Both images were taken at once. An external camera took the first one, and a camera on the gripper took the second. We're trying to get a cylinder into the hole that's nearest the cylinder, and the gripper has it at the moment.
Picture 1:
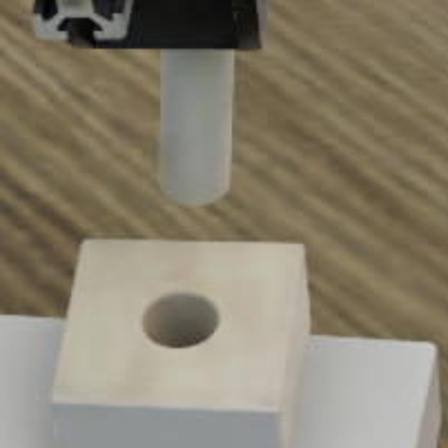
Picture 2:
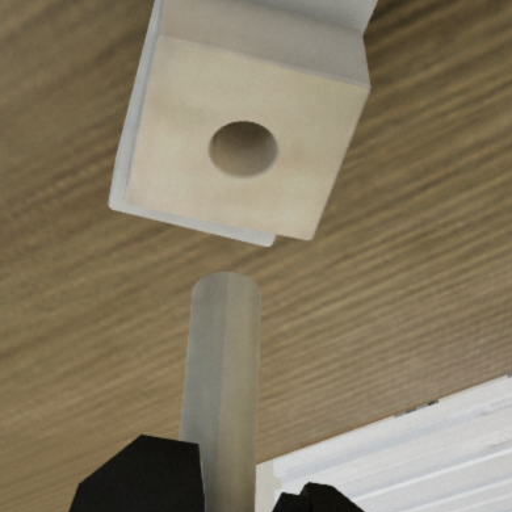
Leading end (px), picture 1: [194, 181]
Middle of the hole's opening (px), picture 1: [180, 319]
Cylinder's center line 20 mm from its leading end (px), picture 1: [197, 64]
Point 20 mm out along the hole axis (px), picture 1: [168, 206]
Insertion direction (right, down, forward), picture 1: [0.09, 0.71, 0.69]
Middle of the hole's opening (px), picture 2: [243, 151]
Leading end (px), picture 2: [226, 293]
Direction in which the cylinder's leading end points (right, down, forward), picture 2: [0.04, -0.79, 0.61]
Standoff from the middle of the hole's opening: 25.5 mm
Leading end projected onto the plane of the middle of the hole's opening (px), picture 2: [230, 170]
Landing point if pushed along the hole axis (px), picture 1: [208, 326]

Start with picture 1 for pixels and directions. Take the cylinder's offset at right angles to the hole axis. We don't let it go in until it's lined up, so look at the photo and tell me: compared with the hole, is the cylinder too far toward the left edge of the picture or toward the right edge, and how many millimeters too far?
Toward the right edge, 3.5 mm

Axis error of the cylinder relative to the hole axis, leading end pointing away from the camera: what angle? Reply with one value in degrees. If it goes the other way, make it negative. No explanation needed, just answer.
1

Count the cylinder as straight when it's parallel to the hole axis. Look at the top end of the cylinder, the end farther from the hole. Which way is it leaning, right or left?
Right

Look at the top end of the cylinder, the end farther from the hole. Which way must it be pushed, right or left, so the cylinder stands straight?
Left

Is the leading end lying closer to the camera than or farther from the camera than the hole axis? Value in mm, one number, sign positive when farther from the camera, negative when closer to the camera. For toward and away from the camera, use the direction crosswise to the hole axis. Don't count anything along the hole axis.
-1.7

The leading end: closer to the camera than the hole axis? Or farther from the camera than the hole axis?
Closer
